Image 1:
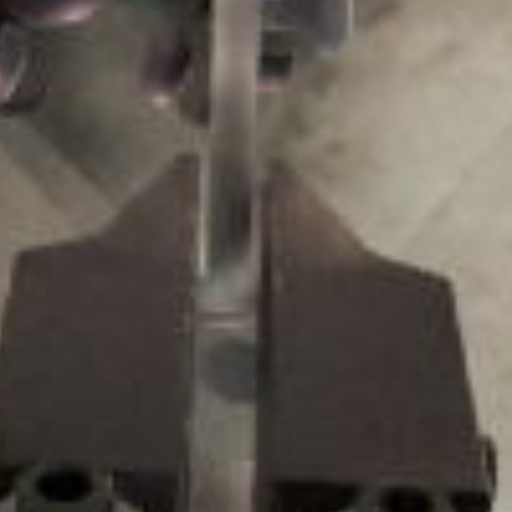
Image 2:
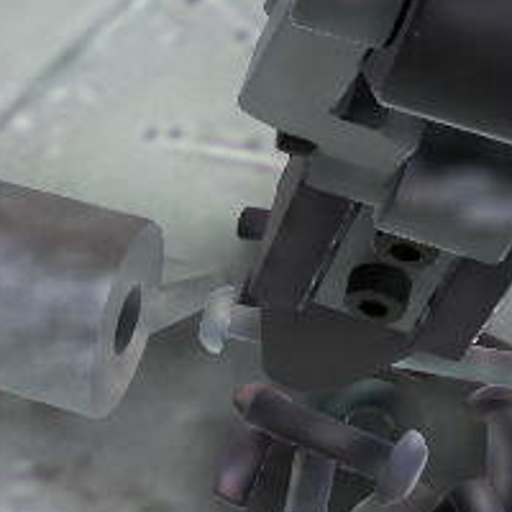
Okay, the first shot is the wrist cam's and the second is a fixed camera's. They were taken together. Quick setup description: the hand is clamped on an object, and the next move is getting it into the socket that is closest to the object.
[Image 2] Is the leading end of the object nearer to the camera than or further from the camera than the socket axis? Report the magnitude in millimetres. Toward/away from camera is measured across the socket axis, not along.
Further, 1 mm
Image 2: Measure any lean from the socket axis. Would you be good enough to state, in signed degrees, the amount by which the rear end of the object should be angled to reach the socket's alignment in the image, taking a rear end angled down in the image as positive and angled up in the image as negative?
+6°
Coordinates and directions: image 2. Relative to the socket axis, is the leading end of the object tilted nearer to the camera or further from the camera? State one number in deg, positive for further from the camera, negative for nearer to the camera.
-5
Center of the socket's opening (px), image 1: (241, 371)
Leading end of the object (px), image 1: (224, 314)
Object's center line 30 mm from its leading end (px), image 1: (234, 32)
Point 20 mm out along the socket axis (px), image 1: (279, 209)
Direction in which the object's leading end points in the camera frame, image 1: [-0.06, 0.78, 0.63]
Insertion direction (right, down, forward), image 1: [-0.19, 0.74, 0.64]
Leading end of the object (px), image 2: (200, 316)
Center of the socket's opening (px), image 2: (128, 320)
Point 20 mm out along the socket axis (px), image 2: (308, 370)
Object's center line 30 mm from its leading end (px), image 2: (488, 366)
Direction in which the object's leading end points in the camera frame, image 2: [-0.93, -0.17, 0.32]
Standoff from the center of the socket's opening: 7 mm
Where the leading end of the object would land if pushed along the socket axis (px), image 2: (136, 298)
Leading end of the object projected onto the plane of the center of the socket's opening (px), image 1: (211, 369)
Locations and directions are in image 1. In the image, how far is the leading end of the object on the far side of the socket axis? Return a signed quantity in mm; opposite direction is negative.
-1
